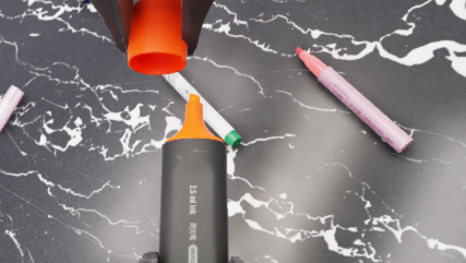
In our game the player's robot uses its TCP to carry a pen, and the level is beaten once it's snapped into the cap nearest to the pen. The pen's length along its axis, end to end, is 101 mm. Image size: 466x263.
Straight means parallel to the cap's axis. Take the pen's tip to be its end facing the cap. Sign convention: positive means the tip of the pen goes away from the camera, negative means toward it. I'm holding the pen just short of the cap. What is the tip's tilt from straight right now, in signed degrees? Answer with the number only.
3.0
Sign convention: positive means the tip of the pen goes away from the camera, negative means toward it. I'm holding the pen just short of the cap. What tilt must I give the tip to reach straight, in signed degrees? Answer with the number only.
-3.0
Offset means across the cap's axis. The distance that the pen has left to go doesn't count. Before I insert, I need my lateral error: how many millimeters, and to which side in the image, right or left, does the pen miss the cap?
17.1 mm, right
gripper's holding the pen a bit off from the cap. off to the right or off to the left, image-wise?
to the right
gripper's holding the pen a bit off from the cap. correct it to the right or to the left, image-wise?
to the left
